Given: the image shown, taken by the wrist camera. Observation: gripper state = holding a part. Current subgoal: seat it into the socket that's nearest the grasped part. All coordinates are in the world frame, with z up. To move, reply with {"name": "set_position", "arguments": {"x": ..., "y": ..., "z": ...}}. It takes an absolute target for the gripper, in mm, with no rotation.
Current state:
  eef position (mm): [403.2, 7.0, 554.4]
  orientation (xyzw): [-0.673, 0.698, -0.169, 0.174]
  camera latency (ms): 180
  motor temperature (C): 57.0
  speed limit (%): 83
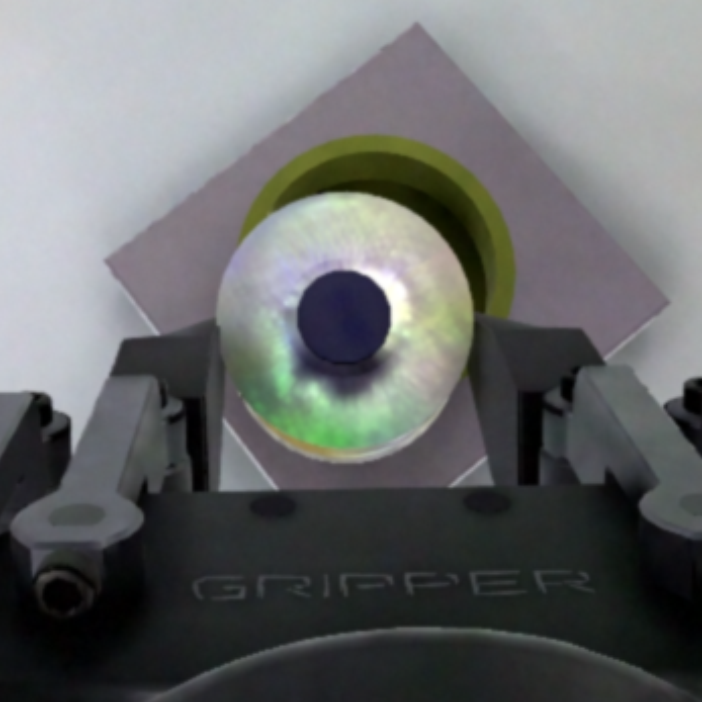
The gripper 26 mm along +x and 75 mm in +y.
{"name": "set_position", "arguments": {"x": 429.2, "y": 82.0, "z": 554.4}}
